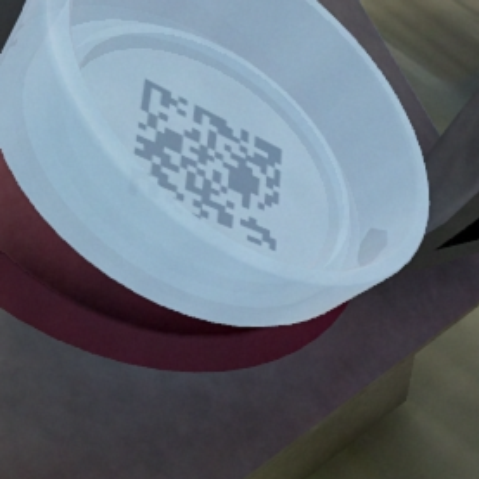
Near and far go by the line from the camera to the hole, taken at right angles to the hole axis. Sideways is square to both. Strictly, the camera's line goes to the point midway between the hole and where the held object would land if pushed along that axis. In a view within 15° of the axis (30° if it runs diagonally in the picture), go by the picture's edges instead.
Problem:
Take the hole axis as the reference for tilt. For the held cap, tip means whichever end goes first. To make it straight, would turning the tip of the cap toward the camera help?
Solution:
No
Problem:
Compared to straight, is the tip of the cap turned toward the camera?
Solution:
Yes
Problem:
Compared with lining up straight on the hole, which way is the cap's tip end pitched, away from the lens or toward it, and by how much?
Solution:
Toward the lens, 8°
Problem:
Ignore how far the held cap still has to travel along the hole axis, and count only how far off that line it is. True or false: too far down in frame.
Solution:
True
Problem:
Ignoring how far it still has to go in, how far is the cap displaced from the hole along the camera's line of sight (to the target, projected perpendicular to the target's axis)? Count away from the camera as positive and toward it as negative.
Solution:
-4.3 mm
